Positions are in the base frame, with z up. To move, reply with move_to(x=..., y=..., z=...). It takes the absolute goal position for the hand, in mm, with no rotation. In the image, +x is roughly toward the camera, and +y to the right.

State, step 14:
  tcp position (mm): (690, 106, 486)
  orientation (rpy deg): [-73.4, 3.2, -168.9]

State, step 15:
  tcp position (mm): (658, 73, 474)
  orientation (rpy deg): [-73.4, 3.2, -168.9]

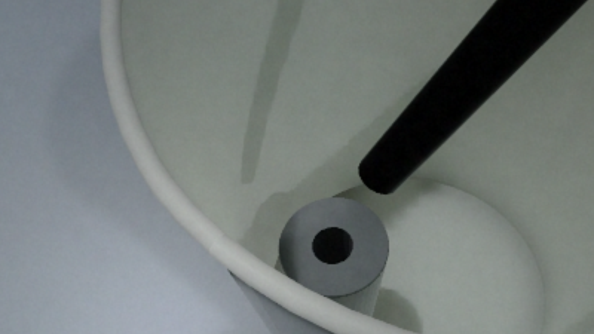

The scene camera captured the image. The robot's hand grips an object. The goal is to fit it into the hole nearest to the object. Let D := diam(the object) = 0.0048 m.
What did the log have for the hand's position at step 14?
(690, 106, 486)
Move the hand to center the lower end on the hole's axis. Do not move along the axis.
move_to(x=654, y=68, z=474)
